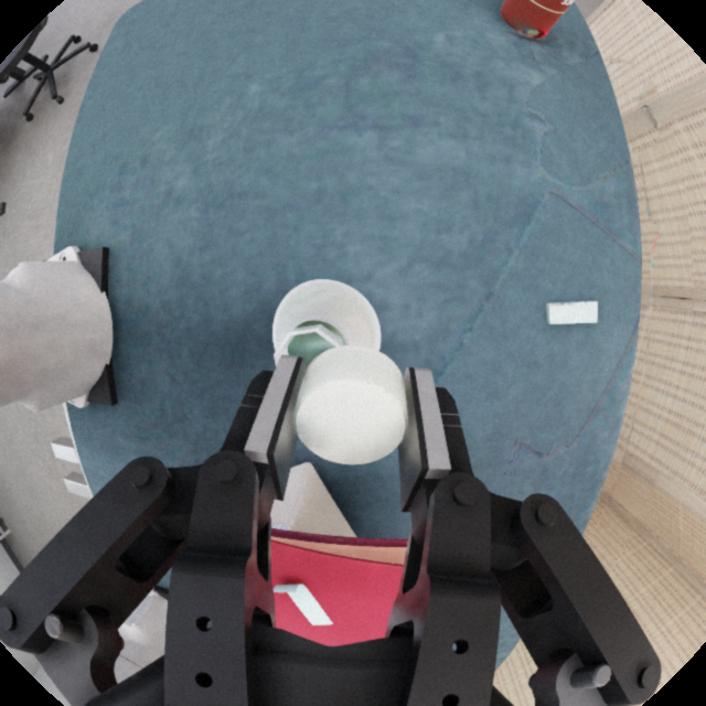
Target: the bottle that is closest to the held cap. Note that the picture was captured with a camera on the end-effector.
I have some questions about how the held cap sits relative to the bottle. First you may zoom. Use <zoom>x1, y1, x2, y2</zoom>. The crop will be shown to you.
<zoom>160, 250, 450, 540</zoom>
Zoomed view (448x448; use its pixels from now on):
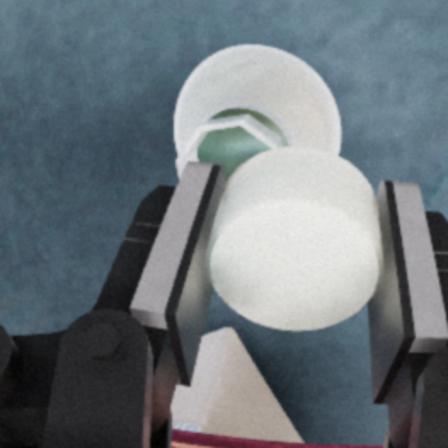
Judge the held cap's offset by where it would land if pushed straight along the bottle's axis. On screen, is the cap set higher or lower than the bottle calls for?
lower
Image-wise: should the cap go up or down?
Up
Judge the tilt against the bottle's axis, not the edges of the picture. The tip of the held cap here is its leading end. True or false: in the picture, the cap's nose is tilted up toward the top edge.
True
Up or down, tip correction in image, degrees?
Down 18°
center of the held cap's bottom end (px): (297, 217)
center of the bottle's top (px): (229, 174)
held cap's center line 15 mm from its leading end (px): (294, 267)
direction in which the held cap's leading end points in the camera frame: [0.04, -0.48, 0.88]
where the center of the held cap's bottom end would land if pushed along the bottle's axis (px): (298, 194)
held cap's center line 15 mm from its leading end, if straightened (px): (296, 244)
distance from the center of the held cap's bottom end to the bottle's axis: 16.9 mm
